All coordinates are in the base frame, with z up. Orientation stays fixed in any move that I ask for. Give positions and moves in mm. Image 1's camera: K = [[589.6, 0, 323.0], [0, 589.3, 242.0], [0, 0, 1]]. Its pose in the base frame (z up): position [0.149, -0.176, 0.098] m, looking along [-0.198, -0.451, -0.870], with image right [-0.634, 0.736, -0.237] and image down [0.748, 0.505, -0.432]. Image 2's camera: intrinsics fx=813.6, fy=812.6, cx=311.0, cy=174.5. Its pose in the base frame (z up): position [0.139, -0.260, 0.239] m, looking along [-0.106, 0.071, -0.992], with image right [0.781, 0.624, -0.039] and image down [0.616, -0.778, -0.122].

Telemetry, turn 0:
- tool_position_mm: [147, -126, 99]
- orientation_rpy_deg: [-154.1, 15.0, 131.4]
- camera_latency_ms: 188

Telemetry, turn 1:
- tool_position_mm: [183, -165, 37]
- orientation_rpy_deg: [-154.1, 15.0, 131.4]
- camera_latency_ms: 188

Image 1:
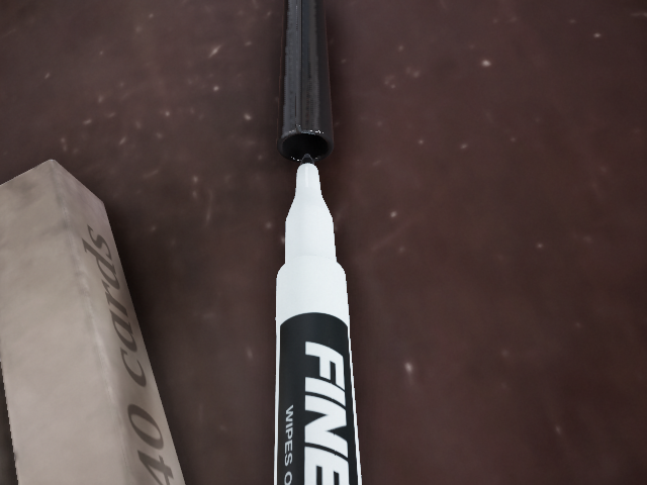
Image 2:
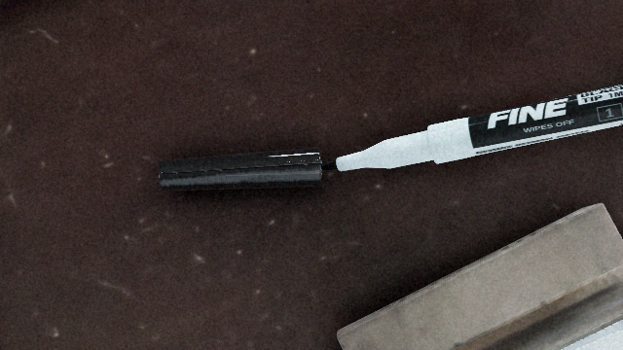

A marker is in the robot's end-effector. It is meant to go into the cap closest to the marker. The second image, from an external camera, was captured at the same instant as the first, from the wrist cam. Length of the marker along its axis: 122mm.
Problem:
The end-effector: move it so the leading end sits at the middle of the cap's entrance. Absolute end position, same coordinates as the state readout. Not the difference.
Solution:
[183, -165, 39]

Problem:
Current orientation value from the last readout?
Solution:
[-154.1, 15.0, 131.4]

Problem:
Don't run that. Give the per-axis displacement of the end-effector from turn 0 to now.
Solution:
[36, -39, -62]
